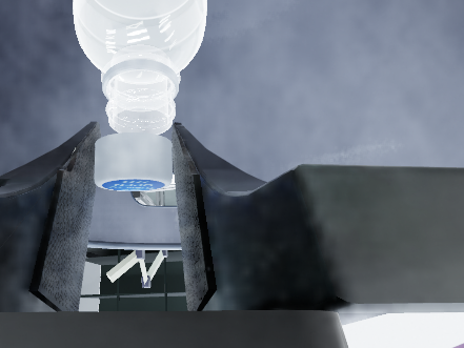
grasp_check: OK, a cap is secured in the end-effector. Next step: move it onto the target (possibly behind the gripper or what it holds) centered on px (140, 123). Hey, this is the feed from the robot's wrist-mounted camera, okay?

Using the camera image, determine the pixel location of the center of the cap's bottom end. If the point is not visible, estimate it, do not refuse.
[133, 145]
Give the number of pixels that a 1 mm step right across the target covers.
2.6
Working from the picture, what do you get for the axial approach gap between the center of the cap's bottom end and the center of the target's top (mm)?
4.9 mm
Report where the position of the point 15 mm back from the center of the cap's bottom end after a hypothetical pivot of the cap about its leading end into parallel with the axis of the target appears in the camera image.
[133, 180]
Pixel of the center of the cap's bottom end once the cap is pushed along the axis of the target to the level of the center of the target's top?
[133, 134]
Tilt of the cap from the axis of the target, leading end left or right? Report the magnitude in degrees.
0 degrees
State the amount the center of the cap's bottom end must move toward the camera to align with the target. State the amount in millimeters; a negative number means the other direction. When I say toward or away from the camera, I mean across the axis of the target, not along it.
+9.1
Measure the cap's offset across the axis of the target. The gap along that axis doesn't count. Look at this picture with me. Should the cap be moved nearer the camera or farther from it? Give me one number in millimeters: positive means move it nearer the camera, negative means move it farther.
+9.1 mm
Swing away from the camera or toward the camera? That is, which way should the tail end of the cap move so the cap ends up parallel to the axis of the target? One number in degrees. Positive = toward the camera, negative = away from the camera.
+8
